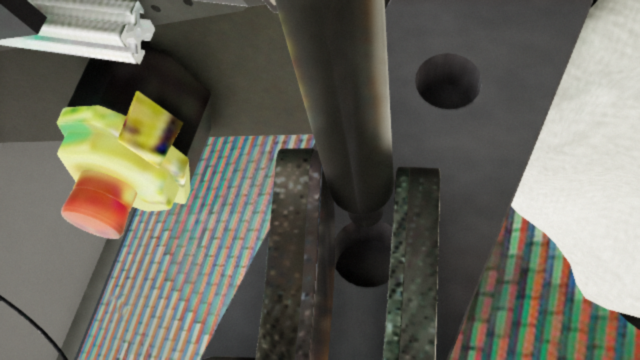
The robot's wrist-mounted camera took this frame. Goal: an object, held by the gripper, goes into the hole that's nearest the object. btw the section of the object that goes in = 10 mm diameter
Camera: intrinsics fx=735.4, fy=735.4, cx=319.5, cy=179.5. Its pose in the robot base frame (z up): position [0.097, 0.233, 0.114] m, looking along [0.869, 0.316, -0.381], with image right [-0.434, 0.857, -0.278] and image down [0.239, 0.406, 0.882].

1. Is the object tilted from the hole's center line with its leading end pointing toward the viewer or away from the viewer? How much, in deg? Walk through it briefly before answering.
If it were straight, the object would be seen about 22° from end-on
It's seen about 19° from end-on
Its rear end leans 22 - 19 = 3° toward the viewer, so its leading end points away from the viewer
Answer: away, 3°
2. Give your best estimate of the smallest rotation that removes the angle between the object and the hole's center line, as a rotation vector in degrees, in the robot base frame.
[2, -3, -1]
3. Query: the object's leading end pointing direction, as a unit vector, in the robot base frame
[0.84, 0.53, -0.06]
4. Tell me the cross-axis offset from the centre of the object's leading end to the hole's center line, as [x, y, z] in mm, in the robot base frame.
[0.0, 0.0, -0.1]
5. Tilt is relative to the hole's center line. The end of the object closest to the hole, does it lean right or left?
It leans right.
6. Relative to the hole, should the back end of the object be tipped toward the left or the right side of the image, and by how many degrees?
Toward the right side, 2 degrees
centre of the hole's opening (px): [367, 252]
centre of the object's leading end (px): [365, 210]
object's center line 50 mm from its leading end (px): [340, 60]
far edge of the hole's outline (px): [366, 218]
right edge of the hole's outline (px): [404, 250]
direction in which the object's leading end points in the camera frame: [0.11, 0.36, 0.93]
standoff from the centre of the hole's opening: 22.3 mm
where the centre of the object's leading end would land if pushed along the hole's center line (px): [367, 252]
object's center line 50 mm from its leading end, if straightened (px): [357, 37]
